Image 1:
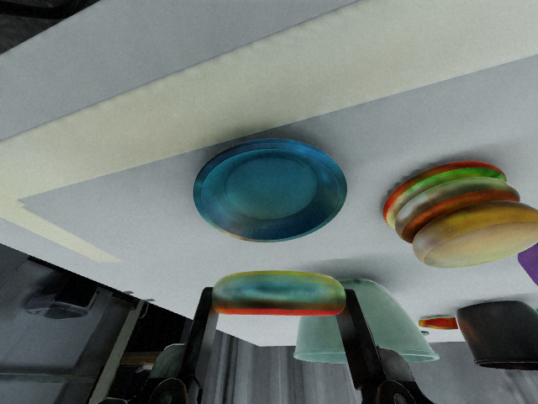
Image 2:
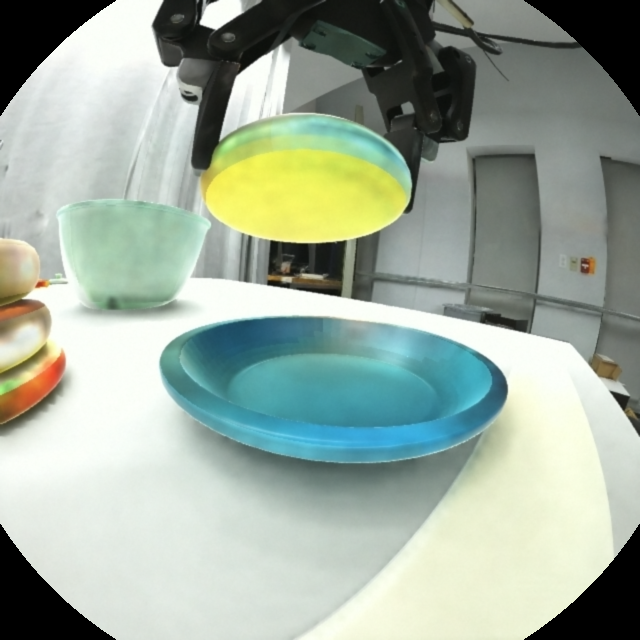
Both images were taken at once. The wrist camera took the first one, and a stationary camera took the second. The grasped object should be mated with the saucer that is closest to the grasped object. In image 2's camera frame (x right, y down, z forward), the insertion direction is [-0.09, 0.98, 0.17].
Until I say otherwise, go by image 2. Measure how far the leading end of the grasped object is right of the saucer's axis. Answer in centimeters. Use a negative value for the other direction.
-1.52
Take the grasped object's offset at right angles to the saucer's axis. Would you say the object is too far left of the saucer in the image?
Yes
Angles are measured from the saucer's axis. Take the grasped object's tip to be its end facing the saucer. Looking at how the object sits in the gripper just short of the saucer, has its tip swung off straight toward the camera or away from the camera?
Its tip has swung 12° toward the camera.
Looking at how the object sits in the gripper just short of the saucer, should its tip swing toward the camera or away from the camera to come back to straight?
Its tip should swing 12° away from the camera.
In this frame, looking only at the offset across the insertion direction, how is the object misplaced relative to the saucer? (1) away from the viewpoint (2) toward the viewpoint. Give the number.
1
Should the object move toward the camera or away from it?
toward
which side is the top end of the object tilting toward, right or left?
left
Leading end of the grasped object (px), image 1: [277, 277]
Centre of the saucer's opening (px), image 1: [269, 204]
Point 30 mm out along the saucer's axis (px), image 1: [268, 244]
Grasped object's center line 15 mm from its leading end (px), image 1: [278, 305]
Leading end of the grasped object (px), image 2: [307, 215]
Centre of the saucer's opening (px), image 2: [343, 345]
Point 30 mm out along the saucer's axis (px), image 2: [354, 241]
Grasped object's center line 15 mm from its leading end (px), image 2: [307, 180]
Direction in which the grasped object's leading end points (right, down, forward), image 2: [0.02, 1.00, -0.05]
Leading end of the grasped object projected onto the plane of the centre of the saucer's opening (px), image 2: [297, 328]
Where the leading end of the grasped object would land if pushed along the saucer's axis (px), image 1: [276, 224]
